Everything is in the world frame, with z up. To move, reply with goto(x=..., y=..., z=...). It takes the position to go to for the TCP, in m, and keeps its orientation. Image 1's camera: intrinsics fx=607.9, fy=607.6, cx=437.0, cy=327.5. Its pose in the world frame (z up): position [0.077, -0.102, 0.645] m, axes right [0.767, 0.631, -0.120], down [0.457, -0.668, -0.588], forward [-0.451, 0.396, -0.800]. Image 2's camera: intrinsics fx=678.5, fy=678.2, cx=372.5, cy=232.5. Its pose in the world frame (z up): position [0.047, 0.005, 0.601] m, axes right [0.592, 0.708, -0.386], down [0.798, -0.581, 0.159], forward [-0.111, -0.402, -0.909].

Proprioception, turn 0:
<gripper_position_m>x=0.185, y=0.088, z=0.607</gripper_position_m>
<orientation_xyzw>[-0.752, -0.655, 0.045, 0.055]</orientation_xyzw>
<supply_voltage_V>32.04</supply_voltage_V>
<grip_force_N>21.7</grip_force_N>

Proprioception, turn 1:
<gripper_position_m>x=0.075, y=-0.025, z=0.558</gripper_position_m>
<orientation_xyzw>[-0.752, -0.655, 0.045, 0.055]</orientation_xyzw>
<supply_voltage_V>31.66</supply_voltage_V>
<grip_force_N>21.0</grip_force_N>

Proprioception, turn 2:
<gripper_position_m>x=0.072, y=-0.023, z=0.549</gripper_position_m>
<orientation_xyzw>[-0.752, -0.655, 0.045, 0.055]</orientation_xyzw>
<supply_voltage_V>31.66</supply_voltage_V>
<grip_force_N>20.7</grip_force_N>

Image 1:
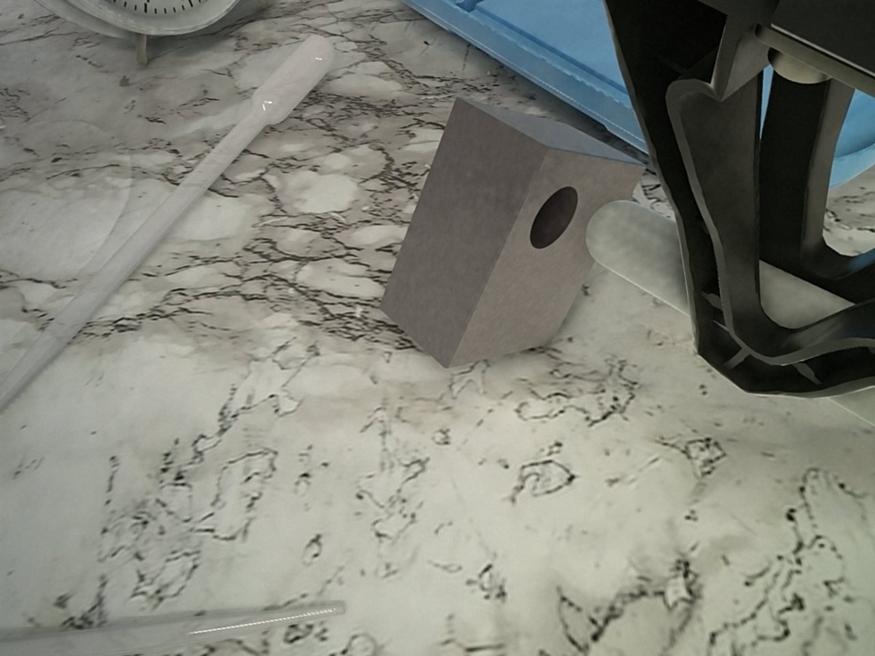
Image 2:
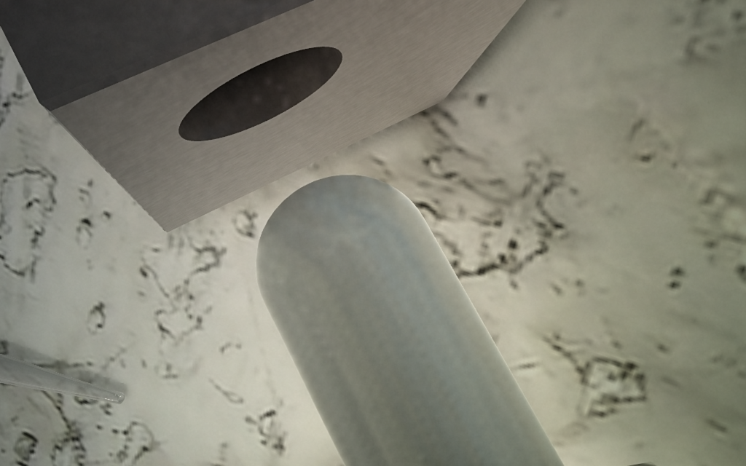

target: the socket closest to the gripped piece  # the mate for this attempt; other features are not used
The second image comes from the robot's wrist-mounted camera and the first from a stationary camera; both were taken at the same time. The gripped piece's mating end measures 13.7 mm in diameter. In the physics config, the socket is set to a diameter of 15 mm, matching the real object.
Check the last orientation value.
[-0.752, -0.655, 0.045, 0.055]

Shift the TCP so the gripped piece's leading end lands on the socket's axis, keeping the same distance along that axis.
goto(x=0.072, y=-0.025, z=0.545)

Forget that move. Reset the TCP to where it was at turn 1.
goto(x=0.075, y=-0.025, z=0.558)
